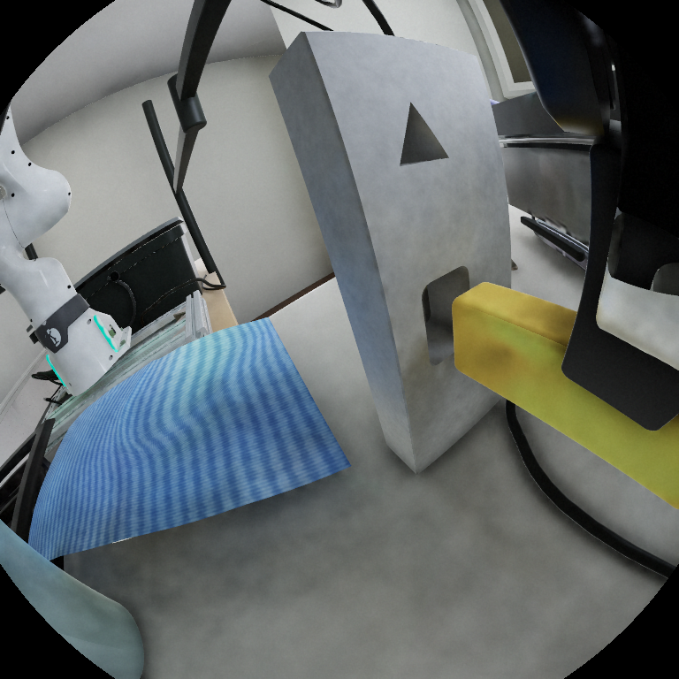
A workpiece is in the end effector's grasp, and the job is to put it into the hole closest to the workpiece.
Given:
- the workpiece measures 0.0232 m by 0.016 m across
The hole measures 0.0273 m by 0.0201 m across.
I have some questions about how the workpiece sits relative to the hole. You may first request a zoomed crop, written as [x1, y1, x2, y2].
[390, 210, 620, 440]
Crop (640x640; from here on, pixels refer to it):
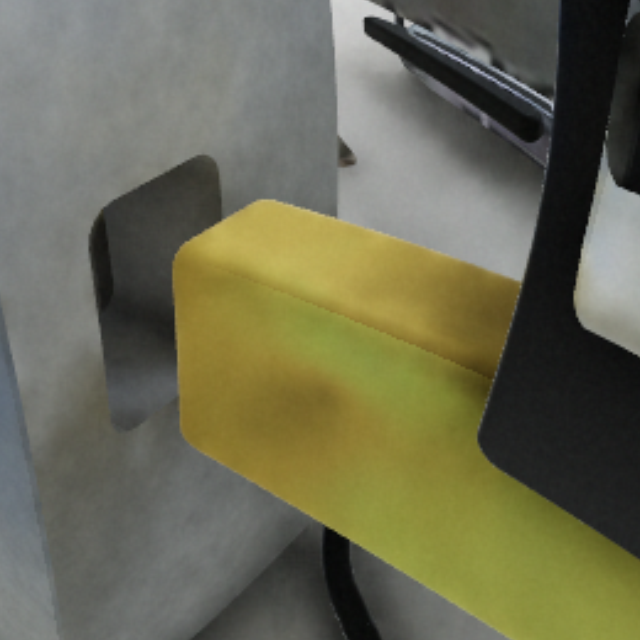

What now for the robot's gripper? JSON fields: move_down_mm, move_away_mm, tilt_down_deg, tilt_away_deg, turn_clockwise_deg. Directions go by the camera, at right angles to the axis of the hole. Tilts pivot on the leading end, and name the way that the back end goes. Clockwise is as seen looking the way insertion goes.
{"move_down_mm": 0.0, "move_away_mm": -0.2, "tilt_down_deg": 1, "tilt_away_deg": 1, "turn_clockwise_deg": -1}

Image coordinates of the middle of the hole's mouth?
(167, 297)

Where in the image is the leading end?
(215, 317)

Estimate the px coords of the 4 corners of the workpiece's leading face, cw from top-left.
(159, 246), (255, 188), (257, 372), (171, 442)

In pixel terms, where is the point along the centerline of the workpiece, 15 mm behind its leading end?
(342, 373)

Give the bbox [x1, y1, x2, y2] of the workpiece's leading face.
[159, 188, 257, 442]

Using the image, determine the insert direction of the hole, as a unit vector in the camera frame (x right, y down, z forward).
[-0.48, -0.37, 0.80]

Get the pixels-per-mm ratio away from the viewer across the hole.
5.5

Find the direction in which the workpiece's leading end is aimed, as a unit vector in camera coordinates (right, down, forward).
[-0.48, -0.35, 0.80]

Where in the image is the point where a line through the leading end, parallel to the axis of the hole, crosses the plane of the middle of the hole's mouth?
(168, 297)

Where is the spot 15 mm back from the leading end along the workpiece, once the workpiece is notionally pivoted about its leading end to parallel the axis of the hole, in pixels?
(342, 375)
